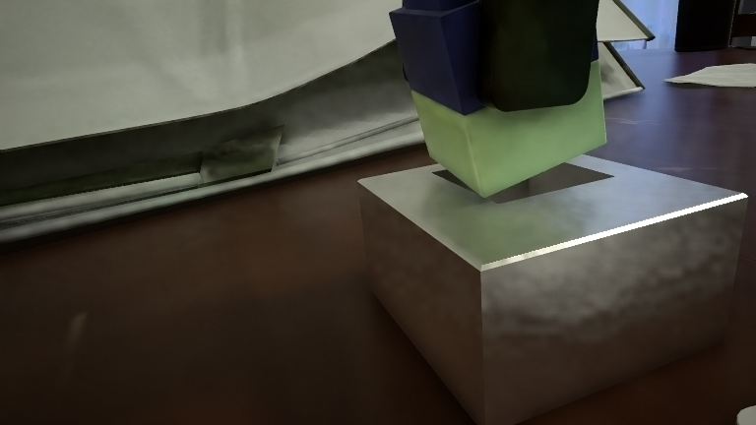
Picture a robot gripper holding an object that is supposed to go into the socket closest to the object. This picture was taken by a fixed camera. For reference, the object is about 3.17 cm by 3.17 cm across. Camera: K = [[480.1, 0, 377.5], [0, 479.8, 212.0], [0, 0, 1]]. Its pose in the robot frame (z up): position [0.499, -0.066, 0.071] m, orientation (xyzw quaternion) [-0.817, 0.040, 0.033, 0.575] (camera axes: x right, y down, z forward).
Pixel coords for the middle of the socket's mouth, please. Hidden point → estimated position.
[516, 174]

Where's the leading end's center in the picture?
[509, 150]

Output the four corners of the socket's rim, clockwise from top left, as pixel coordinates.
[430, 172], [529, 152], [616, 176], [498, 204]

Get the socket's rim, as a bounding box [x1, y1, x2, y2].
[430, 152, 616, 204]

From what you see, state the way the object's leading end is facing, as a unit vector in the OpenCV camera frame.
[0.31, 0.83, 0.47]

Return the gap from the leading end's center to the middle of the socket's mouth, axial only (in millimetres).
6 mm

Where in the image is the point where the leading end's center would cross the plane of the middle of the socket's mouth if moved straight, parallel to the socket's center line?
[509, 175]

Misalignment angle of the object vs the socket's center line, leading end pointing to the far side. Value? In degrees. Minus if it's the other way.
12

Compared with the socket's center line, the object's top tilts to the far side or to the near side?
near side

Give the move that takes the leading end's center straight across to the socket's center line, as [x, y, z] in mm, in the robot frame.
[1.8, 0.5, 0.0]

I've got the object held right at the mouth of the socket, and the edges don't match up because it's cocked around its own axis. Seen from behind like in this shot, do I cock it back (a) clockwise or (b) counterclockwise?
b

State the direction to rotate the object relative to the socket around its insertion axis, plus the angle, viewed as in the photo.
counterclockwise, 5°

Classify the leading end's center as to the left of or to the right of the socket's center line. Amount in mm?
left, 2 mm

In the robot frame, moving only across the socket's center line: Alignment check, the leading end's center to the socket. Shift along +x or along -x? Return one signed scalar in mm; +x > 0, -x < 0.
2

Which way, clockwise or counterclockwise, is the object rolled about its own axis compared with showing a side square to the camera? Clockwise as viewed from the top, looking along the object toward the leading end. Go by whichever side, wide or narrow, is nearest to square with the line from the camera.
counterclockwise

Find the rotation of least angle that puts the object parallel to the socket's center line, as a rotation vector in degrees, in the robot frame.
[-9, 12, 0]

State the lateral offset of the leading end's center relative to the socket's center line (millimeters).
2 mm
